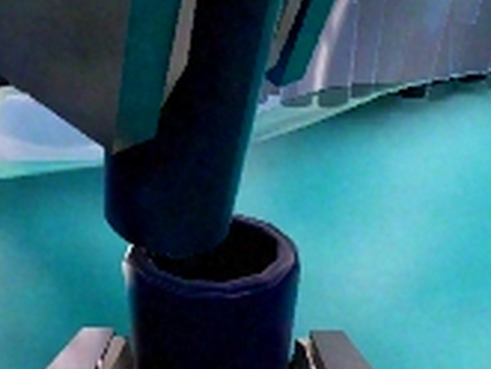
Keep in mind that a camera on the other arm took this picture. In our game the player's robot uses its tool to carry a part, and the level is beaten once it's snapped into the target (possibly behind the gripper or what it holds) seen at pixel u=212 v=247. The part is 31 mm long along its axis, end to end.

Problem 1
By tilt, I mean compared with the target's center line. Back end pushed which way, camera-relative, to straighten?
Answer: Away from the camera.

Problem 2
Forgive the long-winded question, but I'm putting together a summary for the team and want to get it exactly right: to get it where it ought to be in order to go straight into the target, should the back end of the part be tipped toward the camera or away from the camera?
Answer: Away

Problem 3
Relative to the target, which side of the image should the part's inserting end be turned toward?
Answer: Right

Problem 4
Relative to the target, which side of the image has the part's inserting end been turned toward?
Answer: Left

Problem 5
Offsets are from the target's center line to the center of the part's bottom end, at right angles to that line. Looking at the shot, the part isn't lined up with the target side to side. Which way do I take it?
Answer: Right

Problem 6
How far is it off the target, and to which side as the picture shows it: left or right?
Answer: 4.7 mm to the left

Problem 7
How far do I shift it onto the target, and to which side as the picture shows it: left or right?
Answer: 4.7 mm to the right
